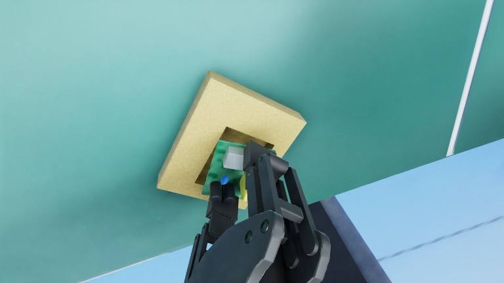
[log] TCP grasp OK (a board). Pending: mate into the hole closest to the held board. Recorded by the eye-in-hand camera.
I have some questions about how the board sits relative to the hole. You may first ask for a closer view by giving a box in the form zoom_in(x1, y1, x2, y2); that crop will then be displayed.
zoom_in(190, 80, 330, 220)
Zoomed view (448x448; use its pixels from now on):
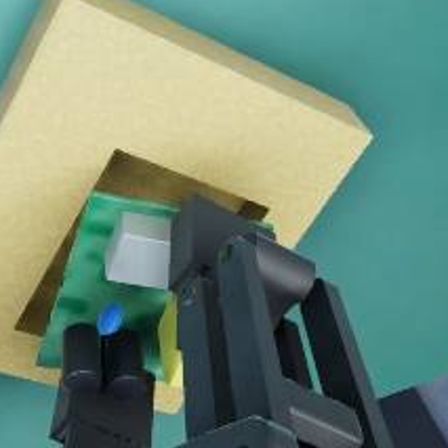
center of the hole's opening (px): (140, 269)
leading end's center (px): (148, 296)
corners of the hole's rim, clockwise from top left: (115, 148), (270, 208), (160, 369), (12, 329)
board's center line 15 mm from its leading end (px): (154, 352)
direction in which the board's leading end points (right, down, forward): [-0.12, -0.62, 0.78]
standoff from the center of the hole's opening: 9.4 mm
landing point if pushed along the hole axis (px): (141, 268)
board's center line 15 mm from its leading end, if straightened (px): (160, 346)
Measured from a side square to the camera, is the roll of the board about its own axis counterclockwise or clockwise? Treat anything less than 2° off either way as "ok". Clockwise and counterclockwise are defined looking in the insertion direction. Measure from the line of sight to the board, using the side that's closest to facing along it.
clockwise
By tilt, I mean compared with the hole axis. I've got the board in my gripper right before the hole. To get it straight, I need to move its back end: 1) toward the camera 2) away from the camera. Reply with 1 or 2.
1
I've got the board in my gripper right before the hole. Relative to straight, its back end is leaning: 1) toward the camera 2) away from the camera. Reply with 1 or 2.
2
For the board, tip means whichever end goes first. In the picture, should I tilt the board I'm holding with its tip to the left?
Yes
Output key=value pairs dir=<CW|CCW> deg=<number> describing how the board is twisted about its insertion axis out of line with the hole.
dir=CCW deg=12
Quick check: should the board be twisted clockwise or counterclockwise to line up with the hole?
clockwise
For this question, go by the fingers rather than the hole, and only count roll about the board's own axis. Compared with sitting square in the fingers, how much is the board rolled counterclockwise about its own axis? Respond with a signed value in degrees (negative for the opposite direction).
13
